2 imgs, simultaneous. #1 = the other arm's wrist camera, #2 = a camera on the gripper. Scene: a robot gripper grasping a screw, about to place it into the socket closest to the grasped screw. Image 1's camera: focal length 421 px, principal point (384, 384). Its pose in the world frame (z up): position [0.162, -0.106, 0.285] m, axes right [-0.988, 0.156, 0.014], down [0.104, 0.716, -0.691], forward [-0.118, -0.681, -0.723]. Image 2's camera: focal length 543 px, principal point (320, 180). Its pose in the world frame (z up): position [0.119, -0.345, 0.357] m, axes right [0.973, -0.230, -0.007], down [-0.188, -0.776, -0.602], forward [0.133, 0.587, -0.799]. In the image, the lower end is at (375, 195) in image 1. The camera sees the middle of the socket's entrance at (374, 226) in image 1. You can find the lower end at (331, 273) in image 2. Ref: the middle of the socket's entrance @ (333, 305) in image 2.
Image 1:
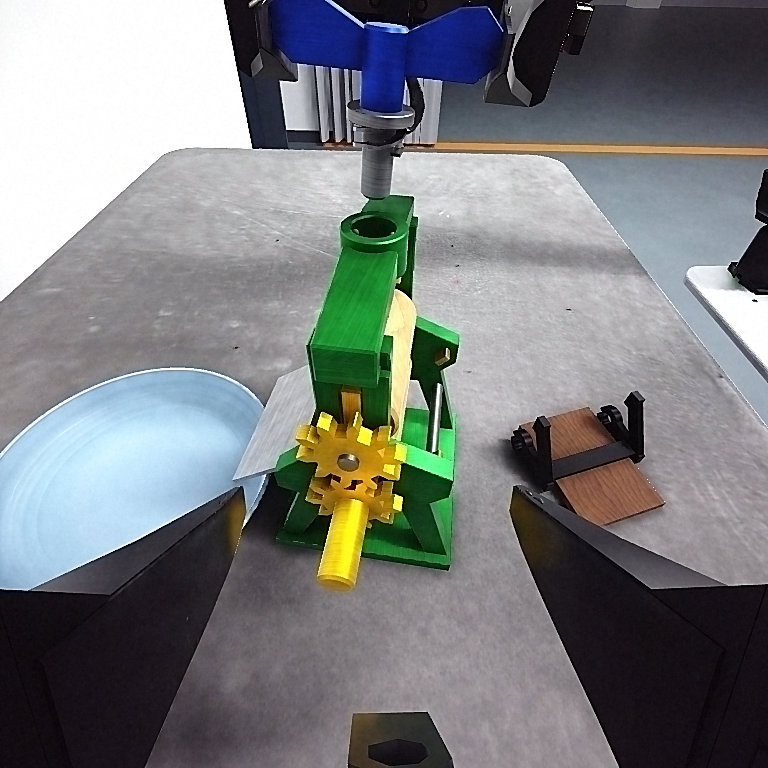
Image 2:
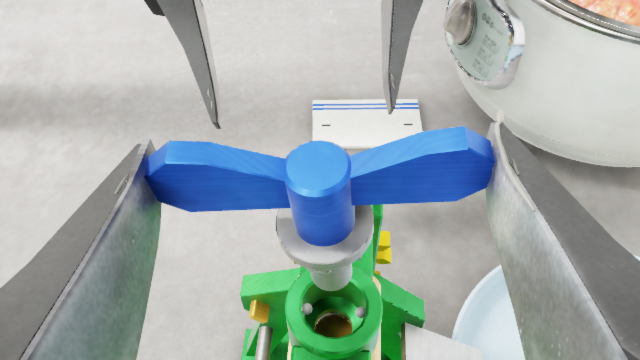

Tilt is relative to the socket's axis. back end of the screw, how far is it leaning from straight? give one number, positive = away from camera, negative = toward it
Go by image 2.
-2°

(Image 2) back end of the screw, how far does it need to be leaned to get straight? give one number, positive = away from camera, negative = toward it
+2°

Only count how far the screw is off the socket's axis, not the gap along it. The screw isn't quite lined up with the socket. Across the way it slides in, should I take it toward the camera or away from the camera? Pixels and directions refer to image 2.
toward

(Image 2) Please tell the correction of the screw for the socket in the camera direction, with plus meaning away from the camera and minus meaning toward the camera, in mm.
-3 mm

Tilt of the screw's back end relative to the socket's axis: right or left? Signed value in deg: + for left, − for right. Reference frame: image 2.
4

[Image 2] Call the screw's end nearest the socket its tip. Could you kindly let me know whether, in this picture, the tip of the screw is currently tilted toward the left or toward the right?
The tip is tilted toward the right.
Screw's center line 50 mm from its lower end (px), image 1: (386, 35)
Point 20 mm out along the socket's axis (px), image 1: (374, 177)
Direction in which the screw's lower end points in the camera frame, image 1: [-0.09, 0.70, 0.71]
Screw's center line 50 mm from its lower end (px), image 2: (317, 171)
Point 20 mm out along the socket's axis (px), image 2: (334, 275)
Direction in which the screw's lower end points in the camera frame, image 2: [0.08, 0.58, 0.81]
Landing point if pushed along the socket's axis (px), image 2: (331, 295)
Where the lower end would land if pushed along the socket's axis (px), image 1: (375, 229)

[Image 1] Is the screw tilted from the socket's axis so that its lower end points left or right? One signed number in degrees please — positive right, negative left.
-4

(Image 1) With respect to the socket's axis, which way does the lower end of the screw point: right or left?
Left
